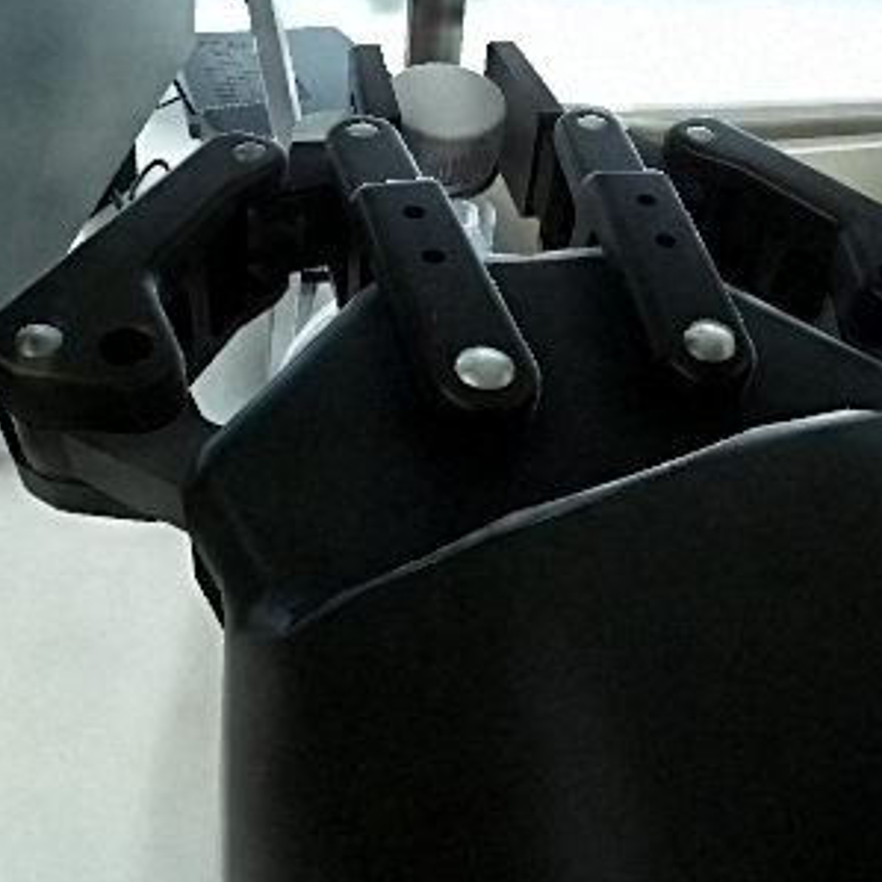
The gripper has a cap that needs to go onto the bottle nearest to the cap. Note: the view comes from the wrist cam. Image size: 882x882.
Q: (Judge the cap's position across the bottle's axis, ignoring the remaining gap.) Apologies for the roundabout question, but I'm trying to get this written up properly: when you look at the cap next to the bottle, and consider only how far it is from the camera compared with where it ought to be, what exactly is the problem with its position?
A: It's too far from the camera
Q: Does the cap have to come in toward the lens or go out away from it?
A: in
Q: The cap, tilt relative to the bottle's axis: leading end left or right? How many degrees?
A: Left, 2 degrees
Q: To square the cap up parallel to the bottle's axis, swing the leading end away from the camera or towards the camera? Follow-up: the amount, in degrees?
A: Towards, 18 degrees
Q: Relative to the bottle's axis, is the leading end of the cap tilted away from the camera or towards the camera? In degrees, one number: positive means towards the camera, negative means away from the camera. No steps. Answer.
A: -18
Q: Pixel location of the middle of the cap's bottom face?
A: (436, 159)
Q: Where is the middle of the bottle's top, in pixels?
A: (430, 211)
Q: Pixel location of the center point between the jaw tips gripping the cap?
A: (430, 82)
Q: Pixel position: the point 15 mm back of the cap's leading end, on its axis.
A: (444, 102)
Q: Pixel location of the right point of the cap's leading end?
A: (500, 166)
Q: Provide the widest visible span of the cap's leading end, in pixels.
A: 129 px
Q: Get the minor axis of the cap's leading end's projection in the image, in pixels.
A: 84 px
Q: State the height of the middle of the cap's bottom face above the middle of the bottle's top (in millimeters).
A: 9.9 mm
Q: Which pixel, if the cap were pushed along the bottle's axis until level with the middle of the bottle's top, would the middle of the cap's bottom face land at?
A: (432, 201)
